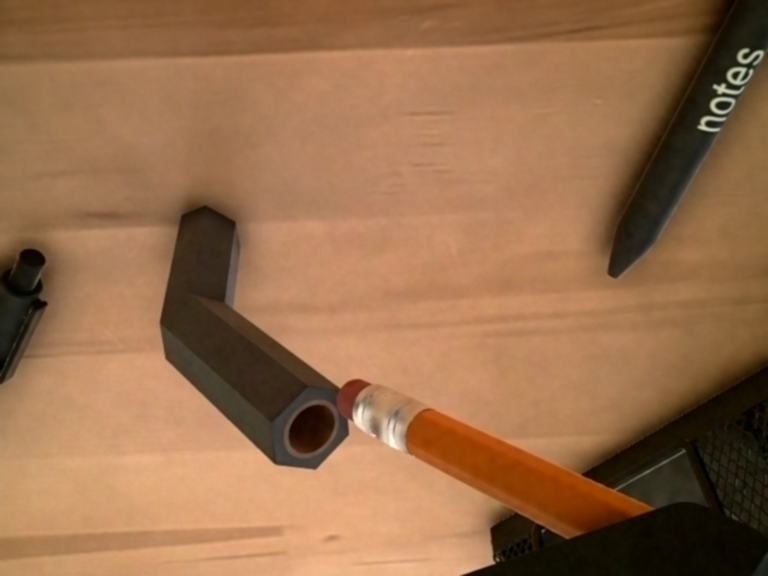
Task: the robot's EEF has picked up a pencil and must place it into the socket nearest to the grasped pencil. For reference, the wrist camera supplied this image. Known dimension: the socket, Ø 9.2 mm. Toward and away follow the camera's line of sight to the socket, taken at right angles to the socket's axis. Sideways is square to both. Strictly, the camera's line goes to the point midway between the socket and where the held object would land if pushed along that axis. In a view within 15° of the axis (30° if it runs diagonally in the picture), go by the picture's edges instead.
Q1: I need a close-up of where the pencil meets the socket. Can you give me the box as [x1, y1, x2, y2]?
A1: [250, 280, 490, 520]
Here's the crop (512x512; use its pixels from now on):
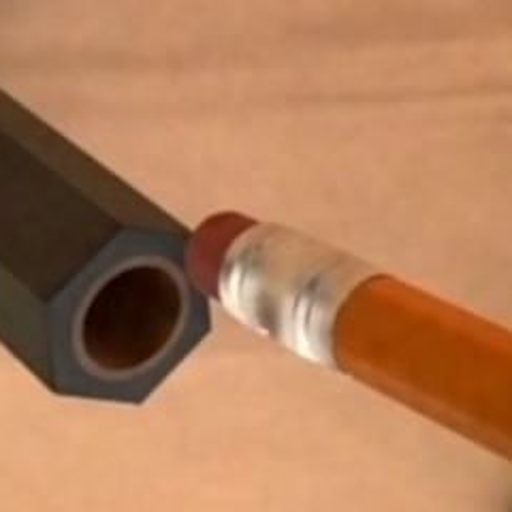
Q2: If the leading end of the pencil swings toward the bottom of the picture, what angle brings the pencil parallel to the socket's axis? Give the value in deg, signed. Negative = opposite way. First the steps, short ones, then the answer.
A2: Leading end at [216, 249]
30 mm back along its center line: [491, 385]
If it were straight, that would be at [469, 438]
The difference has a component of 55.0 px toward the top of the picture
At about 15.6 px/mm, that's 55.0 / 15.6 = 3.5 mm
Its rear end leans asin(3.5 / 30) = 7° that way, so its leading end points toward the bottom of the picture
Answer: -7
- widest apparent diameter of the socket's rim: 116 px
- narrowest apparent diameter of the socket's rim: 85 px
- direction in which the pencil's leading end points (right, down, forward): [-0.62, -0.20, 0.76]
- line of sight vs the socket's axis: 42°
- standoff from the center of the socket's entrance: 6.9 mm
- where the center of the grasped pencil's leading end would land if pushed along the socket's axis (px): [168, 214]
